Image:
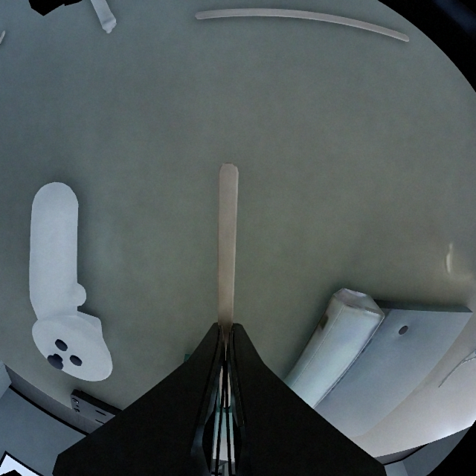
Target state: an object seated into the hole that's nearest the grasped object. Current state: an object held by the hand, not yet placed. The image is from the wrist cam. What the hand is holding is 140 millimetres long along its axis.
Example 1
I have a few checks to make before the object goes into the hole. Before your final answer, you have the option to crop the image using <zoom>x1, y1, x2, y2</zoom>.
<zoom>180, 350, 280, 450</zoom>
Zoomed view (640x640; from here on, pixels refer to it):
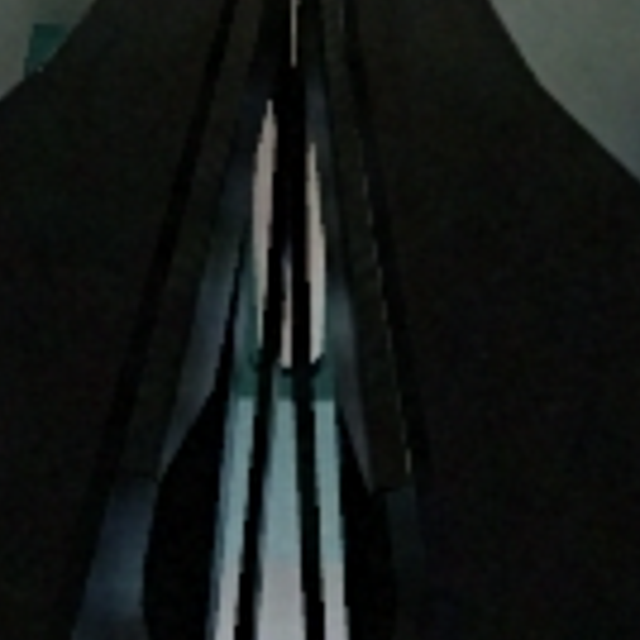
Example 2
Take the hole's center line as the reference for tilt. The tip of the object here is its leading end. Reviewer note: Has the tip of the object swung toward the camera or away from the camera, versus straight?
The tip has swung 4° away from the camera.
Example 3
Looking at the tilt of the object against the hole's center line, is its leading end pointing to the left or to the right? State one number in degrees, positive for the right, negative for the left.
0
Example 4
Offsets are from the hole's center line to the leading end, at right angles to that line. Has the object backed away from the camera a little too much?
No
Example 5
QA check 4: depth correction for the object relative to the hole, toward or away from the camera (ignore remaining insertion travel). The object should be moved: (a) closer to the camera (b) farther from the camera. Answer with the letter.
b
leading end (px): (290, 361)
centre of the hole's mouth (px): (287, 361)
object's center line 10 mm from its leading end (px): (290, 319)
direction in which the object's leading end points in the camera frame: [-0.04, 0.91, 0.41]
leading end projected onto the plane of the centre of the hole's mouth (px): (289, 401)
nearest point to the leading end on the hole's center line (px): (288, 319)
